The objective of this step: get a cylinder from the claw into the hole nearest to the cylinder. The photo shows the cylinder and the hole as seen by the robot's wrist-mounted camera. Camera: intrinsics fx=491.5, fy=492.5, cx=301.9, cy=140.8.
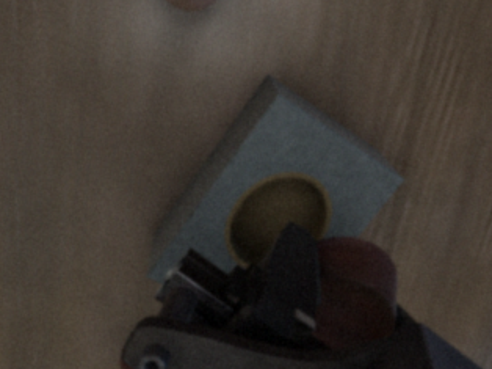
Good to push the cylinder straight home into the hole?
No. Tilt the cylinder's back end 24° right and 2° closer to the camera, pivoting on its leading end. Move the cylinder 13.8 mm left and 5.4 mm closer to the camera. Then push it straight in.
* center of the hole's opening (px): [278, 224]
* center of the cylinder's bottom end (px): [339, 280]
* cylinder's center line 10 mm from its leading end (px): [335, 304]
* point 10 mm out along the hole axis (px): [282, 237]
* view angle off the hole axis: 31°
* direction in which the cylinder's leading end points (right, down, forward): [0.21, -0.49, 0.85]
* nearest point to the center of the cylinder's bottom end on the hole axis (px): [295, 282]
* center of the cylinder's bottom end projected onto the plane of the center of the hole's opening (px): [315, 223]
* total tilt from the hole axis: 24°
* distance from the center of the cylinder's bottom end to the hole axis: 14.8 mm
